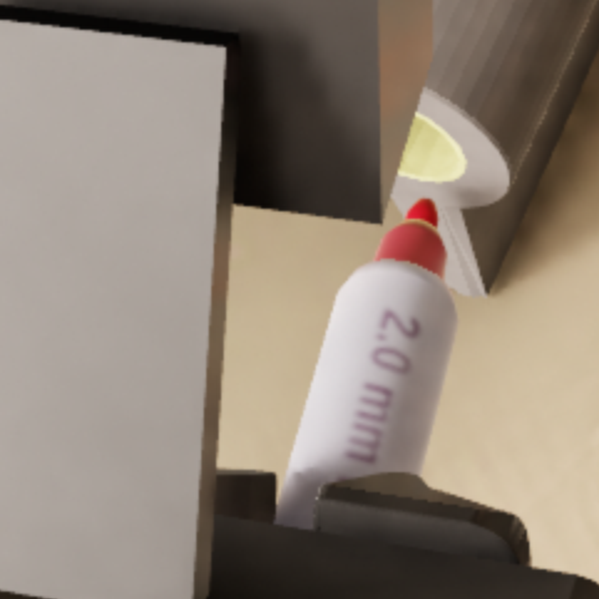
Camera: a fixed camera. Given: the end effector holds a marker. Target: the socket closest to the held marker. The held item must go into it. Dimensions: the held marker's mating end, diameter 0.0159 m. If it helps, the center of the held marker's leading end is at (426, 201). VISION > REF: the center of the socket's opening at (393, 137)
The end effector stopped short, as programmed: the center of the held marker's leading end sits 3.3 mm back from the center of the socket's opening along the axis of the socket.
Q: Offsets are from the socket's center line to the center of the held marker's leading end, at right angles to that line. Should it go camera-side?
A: Yes.

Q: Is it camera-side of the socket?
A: No.

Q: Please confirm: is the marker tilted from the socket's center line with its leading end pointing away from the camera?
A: Yes

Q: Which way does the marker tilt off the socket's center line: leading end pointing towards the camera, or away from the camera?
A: Away

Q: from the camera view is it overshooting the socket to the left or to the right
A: to the right

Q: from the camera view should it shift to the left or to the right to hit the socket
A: to the left
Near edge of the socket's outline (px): (406, 110)
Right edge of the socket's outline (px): (457, 168)
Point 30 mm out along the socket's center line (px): (301, 328)
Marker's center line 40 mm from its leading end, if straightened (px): (305, 459)
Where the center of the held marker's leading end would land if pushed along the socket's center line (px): (436, 181)
